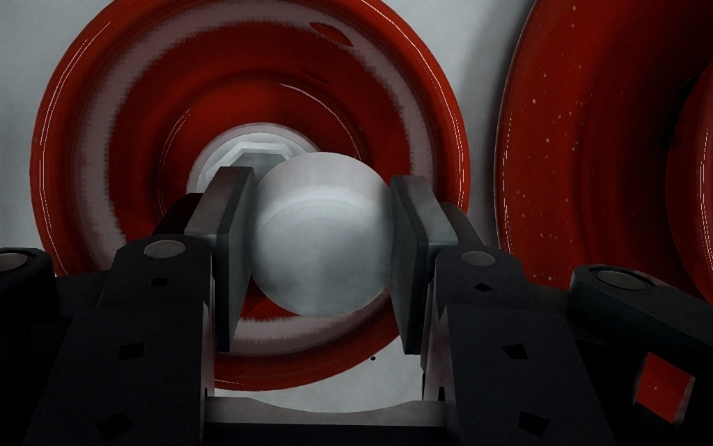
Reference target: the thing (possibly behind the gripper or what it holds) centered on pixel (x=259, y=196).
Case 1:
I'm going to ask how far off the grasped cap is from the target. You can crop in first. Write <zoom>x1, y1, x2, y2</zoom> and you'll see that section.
<zoom>120, 0, 470, 350</zoom>
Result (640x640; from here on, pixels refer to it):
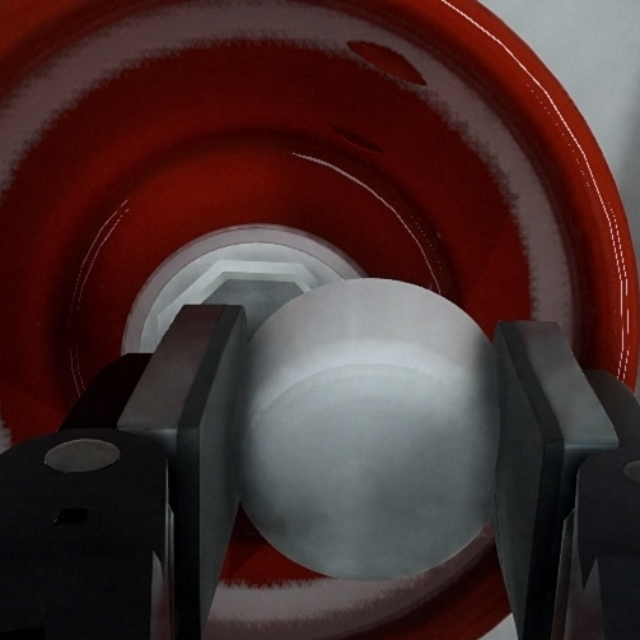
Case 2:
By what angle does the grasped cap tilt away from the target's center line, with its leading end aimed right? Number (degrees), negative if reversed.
5
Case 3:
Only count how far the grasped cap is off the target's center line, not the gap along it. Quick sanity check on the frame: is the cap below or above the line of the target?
Below
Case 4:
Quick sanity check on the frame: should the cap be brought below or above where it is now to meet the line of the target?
Above
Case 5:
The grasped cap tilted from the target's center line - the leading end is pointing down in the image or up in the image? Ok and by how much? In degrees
26° up
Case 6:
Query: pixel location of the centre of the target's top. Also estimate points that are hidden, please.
(256, 359)
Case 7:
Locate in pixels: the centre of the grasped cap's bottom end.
(370, 406)
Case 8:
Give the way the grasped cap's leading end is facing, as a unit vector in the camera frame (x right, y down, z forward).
[-0.05, -0.47, 0.88]
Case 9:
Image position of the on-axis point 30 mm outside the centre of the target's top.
(252, 358)
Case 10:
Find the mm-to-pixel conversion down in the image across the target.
8.0
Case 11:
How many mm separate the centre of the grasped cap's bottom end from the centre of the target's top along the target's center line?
Can't tell exactly when looking along the axis: probably 7 to 22 mm. A side view would settle it.
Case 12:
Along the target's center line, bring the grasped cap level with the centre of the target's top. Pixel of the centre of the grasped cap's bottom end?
(363, 403)
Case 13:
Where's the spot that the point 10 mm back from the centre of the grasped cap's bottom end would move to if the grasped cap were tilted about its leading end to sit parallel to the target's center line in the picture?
(379, 410)
